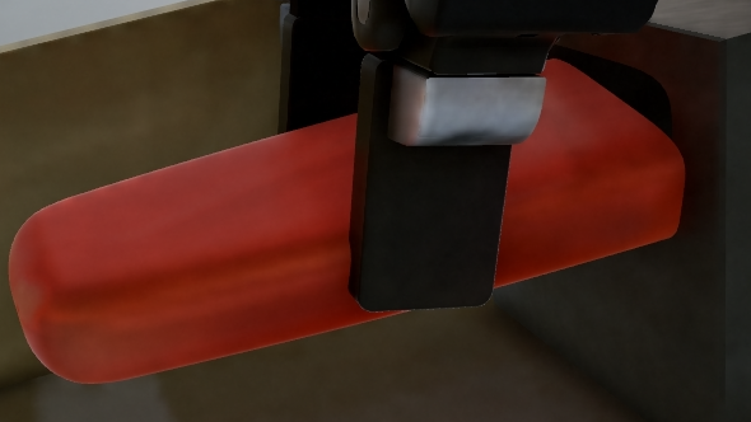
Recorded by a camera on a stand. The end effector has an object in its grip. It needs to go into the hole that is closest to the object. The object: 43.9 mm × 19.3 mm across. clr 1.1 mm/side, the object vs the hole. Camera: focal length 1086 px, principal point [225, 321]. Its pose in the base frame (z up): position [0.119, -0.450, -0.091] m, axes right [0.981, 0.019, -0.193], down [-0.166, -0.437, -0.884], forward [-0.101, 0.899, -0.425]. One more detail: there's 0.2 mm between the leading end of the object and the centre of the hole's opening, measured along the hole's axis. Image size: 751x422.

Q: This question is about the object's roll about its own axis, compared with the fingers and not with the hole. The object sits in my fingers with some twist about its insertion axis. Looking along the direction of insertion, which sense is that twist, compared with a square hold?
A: Clockwise
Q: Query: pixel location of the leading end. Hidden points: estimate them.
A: [609, 142]
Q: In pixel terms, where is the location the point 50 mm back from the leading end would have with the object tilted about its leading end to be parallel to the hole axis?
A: [343, 217]
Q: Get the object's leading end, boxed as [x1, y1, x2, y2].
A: [544, 46, 693, 251]
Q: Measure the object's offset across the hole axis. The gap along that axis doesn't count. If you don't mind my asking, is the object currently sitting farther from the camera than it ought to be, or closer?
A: closer
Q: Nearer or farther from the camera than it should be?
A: nearer
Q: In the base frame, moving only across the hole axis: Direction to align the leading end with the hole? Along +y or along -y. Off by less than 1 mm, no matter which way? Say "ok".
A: +y
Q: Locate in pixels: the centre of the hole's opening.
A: [593, 114]
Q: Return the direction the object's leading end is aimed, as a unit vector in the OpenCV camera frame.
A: [0.95, -0.28, 0.14]
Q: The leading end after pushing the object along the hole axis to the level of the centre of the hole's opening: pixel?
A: [610, 142]
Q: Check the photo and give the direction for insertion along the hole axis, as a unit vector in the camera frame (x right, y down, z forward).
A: [0.95, -0.28, 0.14]
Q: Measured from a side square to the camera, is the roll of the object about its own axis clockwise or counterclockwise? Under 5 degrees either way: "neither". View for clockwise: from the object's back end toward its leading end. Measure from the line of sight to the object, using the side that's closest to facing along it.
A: clockwise
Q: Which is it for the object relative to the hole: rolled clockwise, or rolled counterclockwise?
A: clockwise
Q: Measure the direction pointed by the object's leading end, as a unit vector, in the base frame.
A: [0.96, 0.26, 0.00]
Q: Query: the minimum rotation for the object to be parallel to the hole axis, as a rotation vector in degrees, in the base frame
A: [0, 0, 0]
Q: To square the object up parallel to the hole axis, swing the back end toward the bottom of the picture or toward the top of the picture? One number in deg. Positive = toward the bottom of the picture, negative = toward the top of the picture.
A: 0
